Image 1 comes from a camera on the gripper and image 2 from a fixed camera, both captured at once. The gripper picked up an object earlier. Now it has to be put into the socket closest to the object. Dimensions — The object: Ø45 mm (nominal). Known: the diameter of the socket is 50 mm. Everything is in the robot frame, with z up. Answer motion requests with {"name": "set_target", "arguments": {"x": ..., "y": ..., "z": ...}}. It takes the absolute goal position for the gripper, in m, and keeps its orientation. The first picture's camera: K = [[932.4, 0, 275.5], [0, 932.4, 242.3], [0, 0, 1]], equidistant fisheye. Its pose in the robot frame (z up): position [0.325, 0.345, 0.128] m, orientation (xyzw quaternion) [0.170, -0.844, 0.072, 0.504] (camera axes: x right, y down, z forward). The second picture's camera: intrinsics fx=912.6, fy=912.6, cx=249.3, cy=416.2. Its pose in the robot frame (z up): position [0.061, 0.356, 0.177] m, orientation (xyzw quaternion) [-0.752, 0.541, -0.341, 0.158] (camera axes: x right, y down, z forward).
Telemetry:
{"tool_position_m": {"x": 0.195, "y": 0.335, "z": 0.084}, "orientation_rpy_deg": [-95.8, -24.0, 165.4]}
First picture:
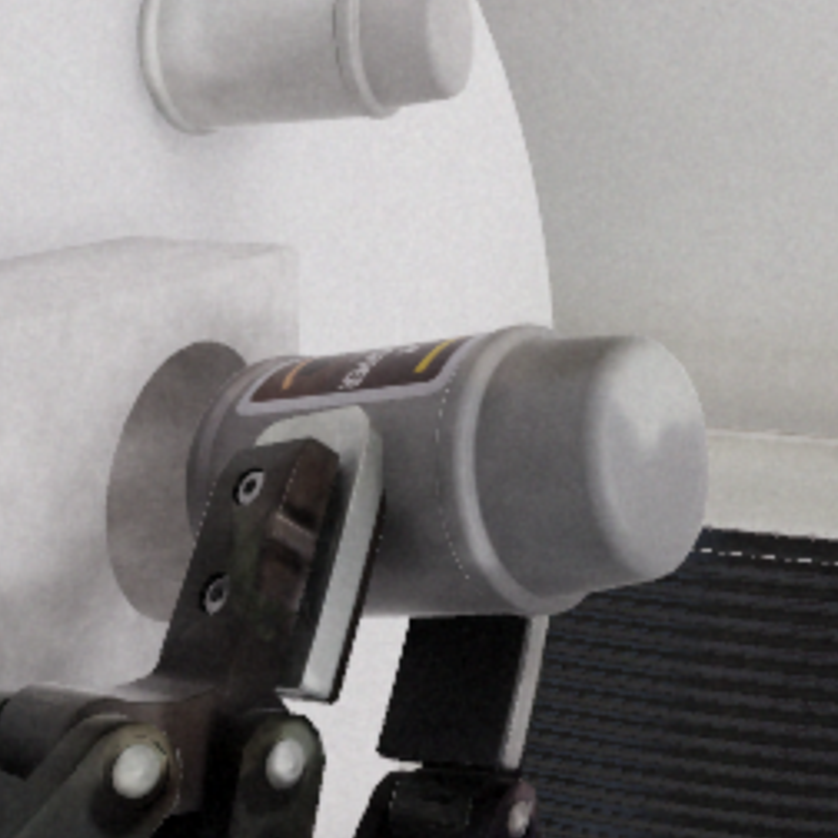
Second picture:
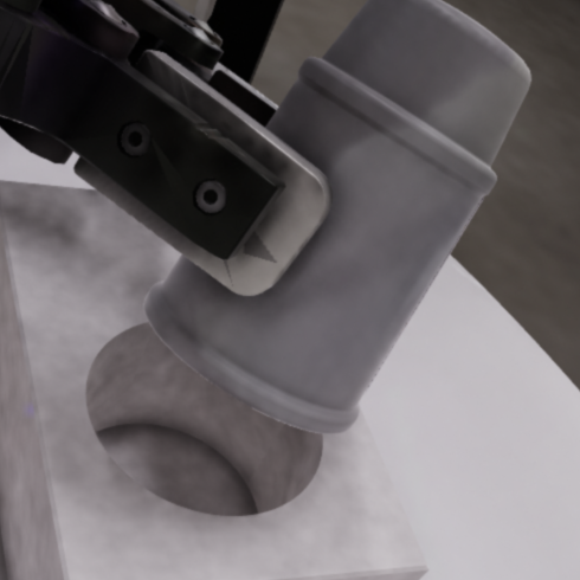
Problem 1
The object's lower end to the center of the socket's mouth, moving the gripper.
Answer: {"name": "set_target", "arguments": {"x": 0.197, "y": 0.337, "z": 0.066}}
